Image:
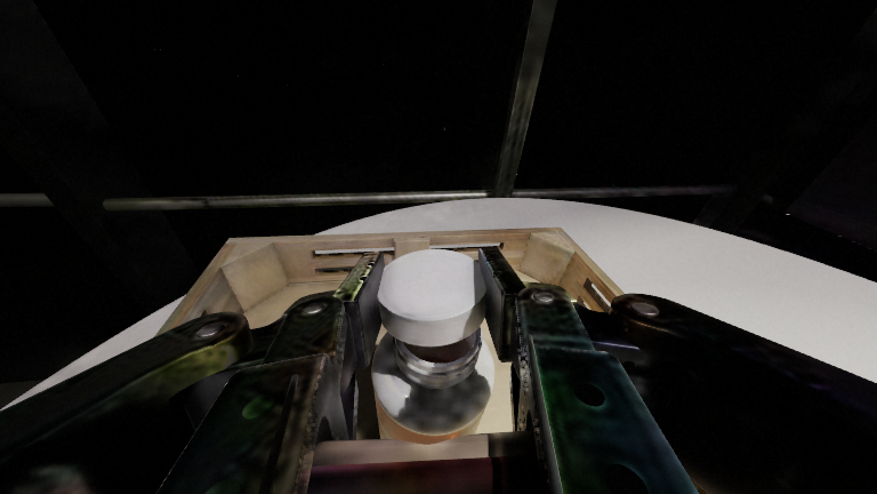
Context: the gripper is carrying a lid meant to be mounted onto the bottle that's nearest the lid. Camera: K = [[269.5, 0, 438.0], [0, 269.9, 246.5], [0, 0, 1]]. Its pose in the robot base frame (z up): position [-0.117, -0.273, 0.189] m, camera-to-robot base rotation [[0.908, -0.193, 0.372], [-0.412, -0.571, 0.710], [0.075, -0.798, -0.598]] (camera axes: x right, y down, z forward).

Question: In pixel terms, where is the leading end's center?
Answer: [433, 302]
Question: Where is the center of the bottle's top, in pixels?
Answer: [438, 326]
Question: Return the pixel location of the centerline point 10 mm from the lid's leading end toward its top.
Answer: [431, 281]
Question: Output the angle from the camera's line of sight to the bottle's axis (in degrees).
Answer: 37
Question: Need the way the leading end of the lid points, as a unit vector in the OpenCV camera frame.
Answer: [0.04, 0.86, 0.52]
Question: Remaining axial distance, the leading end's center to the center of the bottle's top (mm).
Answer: 13.3 mm
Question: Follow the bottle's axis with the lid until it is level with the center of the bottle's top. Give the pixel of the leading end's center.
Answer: [431, 325]
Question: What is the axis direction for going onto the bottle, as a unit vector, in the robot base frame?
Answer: [0.00, 0.00, -1.00]
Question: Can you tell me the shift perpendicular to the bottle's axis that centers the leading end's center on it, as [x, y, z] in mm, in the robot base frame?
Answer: [2.5, -1.4, 0.0]
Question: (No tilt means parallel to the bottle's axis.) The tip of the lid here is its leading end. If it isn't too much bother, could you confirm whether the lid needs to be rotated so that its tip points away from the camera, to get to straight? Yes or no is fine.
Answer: Yes
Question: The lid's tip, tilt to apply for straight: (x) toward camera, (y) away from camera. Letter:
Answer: y
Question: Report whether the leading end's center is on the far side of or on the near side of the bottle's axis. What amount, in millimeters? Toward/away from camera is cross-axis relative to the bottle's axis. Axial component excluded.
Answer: 0.0 mm
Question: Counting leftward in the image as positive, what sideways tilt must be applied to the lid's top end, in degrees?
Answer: -7°
